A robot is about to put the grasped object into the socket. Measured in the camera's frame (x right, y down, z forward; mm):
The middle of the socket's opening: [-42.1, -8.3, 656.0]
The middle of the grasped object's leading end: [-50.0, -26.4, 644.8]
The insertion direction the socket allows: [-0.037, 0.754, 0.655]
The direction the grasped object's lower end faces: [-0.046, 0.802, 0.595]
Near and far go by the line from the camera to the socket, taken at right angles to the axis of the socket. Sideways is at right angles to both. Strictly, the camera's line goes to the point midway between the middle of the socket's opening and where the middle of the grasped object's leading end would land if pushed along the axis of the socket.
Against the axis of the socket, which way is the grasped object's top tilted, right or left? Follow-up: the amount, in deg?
1 degree right
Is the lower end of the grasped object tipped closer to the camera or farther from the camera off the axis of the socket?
Closer
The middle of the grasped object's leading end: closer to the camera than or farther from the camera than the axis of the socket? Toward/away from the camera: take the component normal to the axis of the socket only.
Farther
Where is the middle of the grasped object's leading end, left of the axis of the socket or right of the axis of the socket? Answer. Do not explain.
Left
